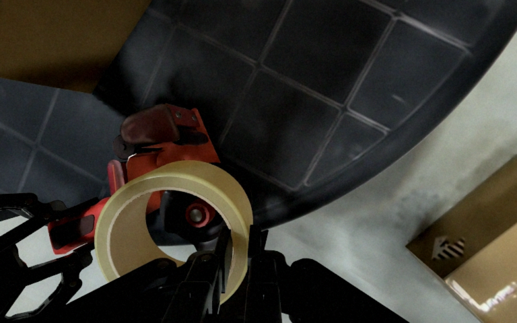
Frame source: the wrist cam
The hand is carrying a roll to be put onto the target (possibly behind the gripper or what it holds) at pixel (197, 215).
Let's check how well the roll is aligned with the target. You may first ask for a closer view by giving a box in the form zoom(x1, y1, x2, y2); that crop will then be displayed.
zoom(60, 123, 260, 323)
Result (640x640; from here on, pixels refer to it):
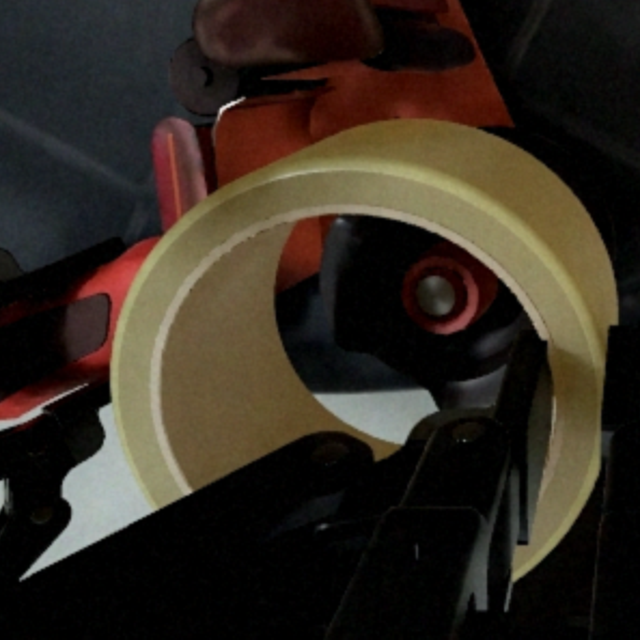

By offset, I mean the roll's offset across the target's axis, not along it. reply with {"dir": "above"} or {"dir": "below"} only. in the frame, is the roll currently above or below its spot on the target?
{"dir": "above"}

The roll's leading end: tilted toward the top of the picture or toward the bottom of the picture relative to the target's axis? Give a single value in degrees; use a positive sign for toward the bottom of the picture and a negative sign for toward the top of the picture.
-4

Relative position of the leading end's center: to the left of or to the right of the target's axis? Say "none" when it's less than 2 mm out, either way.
none

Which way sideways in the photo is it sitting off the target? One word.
right

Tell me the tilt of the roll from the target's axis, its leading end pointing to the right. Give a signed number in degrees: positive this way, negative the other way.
-7

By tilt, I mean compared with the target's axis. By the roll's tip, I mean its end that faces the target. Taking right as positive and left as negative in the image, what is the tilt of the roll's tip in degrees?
-7°

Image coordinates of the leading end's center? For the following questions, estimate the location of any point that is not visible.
x=424, y=308

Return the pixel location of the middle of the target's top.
x=439, y=295

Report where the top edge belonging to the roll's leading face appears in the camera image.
x=416, y=117

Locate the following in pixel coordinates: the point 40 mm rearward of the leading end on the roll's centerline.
x=372, y=383

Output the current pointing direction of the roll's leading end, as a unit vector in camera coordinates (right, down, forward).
[0.01, -0.16, 0.99]

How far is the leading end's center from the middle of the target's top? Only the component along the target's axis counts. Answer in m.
0.014 m

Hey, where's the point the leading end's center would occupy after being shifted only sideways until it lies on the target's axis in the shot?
x=420, y=312

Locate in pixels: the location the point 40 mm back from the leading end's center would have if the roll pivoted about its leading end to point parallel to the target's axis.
x=349, y=371

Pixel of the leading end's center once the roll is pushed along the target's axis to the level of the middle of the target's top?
x=444, y=291
